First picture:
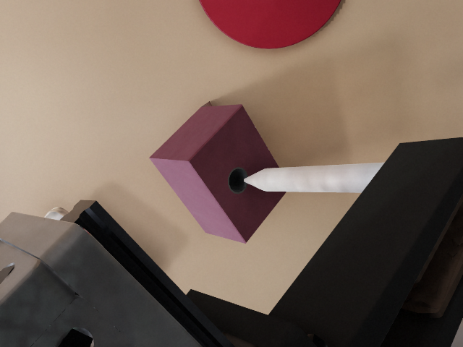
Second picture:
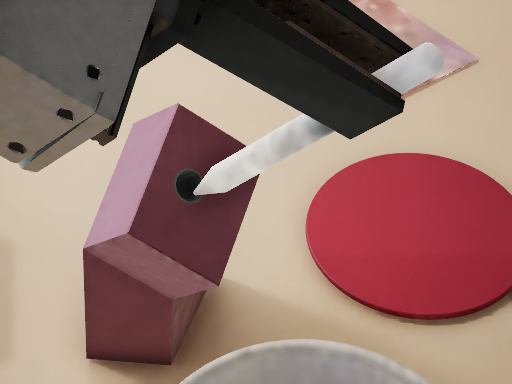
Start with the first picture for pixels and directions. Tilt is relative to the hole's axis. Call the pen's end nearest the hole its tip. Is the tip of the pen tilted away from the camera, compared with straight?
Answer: Yes

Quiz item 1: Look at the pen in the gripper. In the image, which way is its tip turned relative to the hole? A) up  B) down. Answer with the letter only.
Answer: B

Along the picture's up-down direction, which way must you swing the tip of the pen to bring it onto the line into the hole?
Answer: Upward

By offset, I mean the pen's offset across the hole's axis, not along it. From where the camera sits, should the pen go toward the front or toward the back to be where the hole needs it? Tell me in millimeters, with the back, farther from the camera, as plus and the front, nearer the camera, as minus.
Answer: -3.1 mm

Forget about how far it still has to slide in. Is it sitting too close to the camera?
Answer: No
